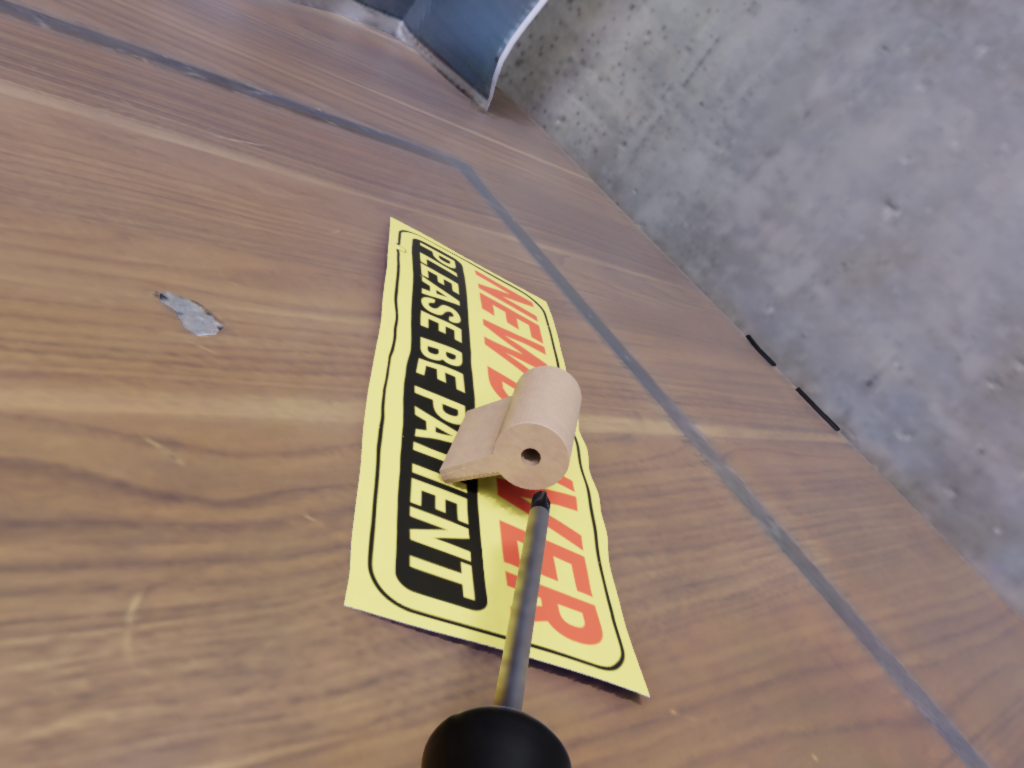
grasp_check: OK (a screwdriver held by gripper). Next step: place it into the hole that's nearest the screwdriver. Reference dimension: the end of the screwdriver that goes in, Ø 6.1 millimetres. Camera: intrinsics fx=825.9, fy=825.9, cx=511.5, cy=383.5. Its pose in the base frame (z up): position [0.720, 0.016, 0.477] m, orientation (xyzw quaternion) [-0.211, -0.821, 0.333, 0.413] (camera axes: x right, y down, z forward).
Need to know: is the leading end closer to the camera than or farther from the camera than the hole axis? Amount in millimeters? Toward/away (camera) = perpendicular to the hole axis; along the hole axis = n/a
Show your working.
Leading end at [542, 491], hole at [530, 457]
Gap along the axis ≈ 21.0 mm
Pushed straight in, it lands at [550, 457]
Its miss has a component of 4.4 px closer to the camera
Scale that way ≈ 2.58 px/mm
Offset = 4.4 / 2.58 = 1.7 mm
Final answer: Closer, 1.7 mm
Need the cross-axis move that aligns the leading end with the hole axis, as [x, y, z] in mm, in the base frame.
[2.9, -4.7, -4.0]
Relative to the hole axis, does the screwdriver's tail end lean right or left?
Right
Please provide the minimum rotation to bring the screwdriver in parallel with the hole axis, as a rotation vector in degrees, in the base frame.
[-2, 4, 0]
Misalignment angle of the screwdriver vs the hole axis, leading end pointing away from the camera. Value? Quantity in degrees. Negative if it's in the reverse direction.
4
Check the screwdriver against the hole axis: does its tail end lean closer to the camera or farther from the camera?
Closer
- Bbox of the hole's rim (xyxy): [520, 448, 540, 465]
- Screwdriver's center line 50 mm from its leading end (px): [526, 586]
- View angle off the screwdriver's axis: 29 degrees
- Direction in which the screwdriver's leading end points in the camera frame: [0.12, -0.36, 0.93]
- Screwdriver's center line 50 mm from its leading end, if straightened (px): [517, 596]
